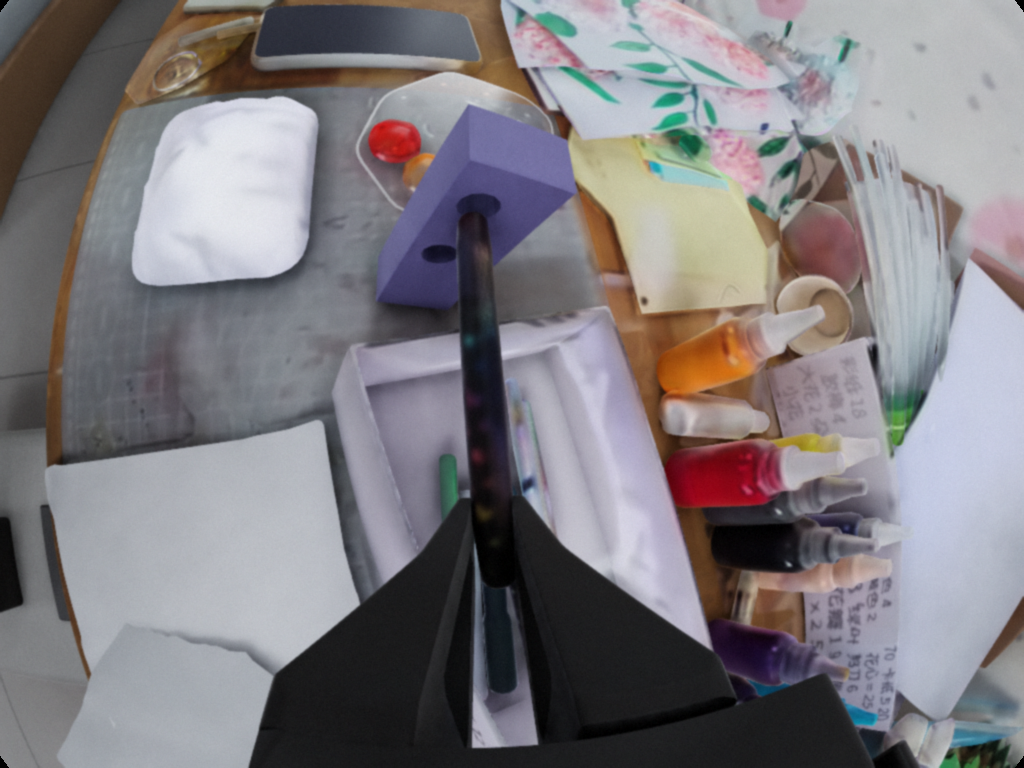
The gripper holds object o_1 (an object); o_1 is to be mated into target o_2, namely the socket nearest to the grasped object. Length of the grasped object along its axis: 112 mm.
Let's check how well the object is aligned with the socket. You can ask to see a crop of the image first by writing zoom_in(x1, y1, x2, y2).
zoom_in(370, 150, 570, 350)
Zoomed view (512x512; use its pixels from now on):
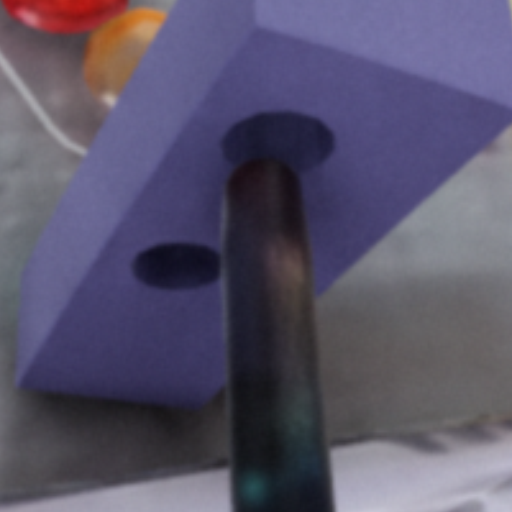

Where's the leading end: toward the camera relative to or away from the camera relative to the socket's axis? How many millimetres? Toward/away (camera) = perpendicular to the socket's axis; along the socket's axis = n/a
4 mm away

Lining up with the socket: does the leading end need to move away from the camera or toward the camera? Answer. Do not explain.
toward

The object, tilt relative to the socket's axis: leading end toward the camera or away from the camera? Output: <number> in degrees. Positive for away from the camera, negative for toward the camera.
0.1

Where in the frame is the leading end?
(261, 169)

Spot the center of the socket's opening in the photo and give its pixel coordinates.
(278, 145)

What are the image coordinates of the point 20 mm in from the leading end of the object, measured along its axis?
(269, 306)

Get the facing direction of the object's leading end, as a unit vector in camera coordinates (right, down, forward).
[-0.09, -0.97, 0.22]

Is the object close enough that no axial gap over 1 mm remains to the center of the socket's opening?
yes

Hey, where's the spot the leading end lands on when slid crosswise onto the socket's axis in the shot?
(278, 148)

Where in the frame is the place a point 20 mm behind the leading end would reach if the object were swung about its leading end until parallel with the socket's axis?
(266, 307)

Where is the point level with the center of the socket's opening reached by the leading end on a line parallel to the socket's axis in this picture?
(261, 166)

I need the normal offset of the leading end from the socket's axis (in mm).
5
